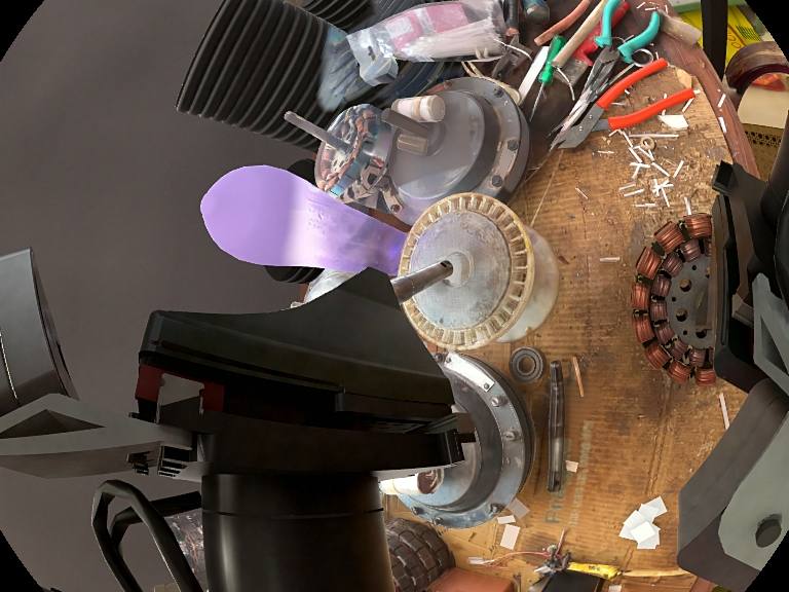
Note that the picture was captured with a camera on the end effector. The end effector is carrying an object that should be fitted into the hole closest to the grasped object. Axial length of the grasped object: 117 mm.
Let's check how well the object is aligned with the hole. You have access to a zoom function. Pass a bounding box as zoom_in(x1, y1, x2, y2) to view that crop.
zoom_in(390, 230, 510, 350)
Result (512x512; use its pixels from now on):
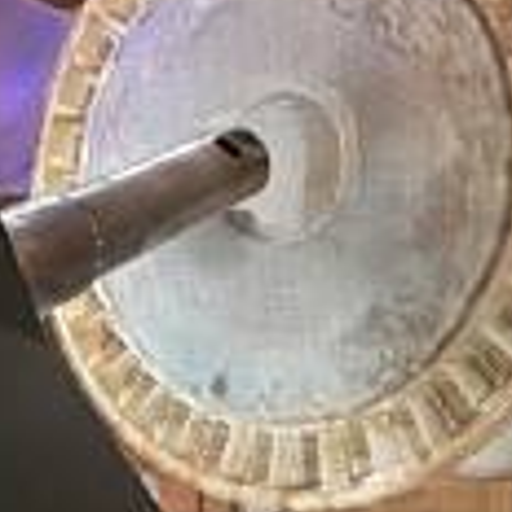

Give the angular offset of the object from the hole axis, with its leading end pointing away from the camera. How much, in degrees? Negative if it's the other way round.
17

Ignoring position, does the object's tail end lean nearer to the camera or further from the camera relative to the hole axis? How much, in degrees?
Nearer, 17°

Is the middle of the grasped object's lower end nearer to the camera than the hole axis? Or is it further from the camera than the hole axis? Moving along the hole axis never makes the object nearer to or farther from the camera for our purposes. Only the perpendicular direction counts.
Further

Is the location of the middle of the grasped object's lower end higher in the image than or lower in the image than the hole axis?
Lower

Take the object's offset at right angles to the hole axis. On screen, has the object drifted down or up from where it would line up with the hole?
Down

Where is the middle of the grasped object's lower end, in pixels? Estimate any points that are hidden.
x=236, y=163

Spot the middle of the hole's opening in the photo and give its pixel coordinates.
x=279, y=165

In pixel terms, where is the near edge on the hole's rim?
x=340, y=180

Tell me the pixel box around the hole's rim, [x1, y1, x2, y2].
[219, 92, 342, 239]

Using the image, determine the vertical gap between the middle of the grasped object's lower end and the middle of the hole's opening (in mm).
4 mm

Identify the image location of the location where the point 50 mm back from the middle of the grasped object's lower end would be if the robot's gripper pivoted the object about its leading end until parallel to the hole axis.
x=52, y=120

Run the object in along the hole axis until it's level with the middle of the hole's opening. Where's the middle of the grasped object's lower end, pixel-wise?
x=247, y=165
